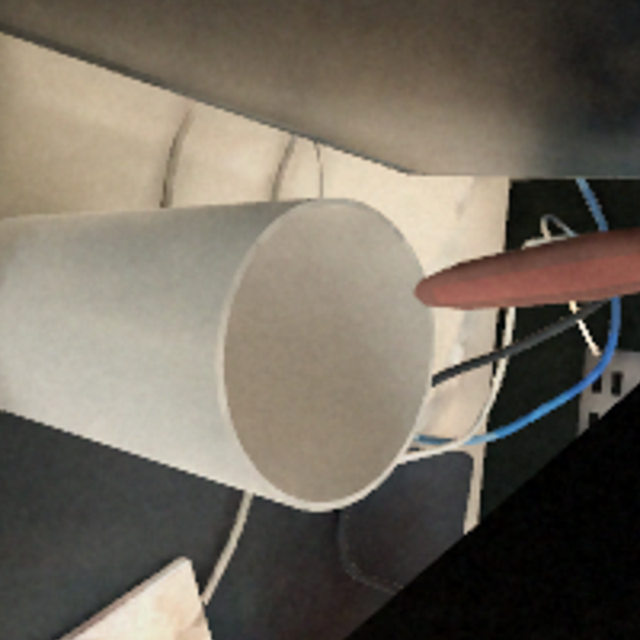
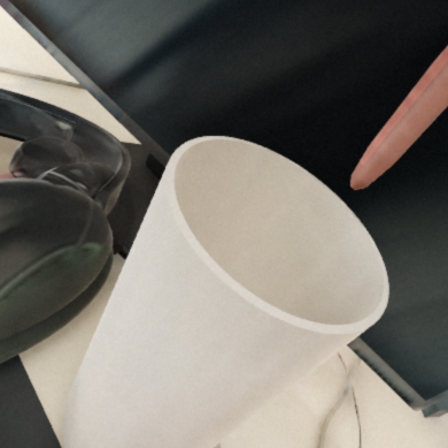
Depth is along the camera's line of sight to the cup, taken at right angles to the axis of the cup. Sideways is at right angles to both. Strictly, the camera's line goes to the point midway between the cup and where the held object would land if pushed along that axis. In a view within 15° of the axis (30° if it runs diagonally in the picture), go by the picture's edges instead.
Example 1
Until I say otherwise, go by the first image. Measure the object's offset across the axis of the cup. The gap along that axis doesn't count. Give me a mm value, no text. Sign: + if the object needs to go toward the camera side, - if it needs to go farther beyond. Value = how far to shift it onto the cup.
10.1

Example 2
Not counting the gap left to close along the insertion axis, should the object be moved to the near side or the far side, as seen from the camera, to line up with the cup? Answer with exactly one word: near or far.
near

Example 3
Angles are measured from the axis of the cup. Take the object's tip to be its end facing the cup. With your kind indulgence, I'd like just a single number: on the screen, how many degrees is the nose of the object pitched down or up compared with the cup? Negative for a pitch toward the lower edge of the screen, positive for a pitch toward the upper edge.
-9°

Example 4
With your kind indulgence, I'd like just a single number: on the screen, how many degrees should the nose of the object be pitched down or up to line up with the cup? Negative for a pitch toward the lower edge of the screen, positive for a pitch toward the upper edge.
+9°

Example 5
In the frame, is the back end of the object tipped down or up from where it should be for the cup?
up

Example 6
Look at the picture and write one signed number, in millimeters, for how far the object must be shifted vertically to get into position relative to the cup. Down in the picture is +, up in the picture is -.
+16.3 mm

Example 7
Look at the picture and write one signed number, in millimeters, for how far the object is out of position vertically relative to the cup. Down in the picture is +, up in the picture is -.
-16.3 mm

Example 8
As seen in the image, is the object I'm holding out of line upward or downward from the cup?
upward
